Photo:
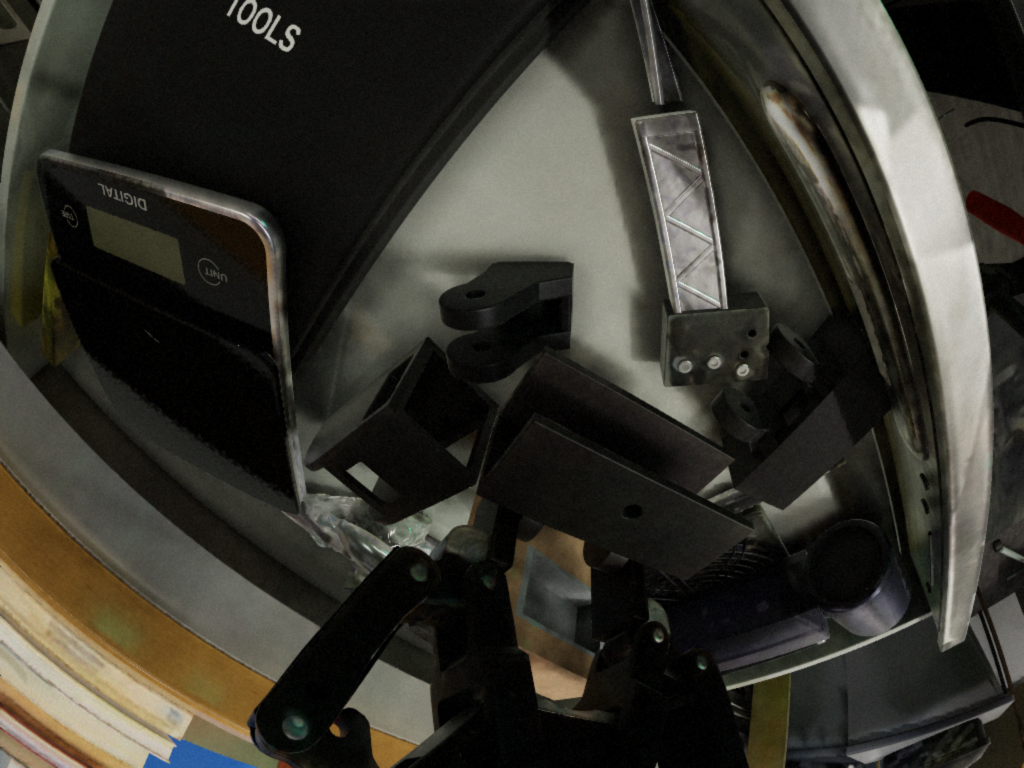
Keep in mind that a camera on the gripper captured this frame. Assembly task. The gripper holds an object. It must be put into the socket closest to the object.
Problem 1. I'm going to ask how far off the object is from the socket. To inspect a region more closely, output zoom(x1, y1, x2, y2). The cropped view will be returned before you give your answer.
zoom(370, 328, 810, 768)
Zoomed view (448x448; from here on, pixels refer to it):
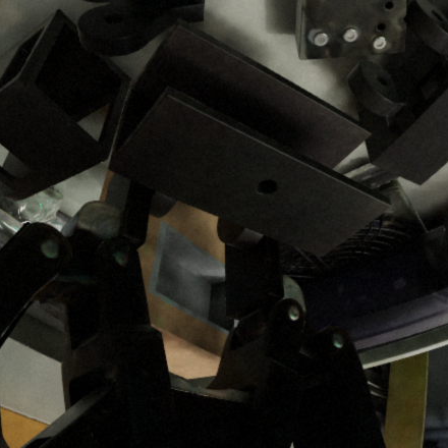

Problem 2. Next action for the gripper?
Tilt the object's rear end 12 degrees down in the image and 14 degrees away from the camera, pivoting on its leading end. Move the object 24.9 mm down in the image and 8.3 mm away from the camera. Then guide it straight in.

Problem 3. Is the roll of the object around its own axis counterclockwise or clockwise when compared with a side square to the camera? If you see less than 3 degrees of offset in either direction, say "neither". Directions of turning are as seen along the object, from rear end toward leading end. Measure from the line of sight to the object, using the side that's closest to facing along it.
counterclockwise

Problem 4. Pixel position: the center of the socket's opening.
(201, 283)

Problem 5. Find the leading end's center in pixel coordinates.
(185, 216)

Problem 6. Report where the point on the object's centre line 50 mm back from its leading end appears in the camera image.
(279, 132)

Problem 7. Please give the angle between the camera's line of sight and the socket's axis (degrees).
55 degrees

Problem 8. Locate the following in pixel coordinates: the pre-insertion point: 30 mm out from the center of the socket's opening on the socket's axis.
(272, 261)

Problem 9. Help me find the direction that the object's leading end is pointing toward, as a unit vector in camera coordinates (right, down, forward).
[-0.47, 0.67, 0.57]

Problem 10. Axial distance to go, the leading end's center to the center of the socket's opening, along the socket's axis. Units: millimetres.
9.0 mm

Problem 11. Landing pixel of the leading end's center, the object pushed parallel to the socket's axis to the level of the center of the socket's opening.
(165, 224)
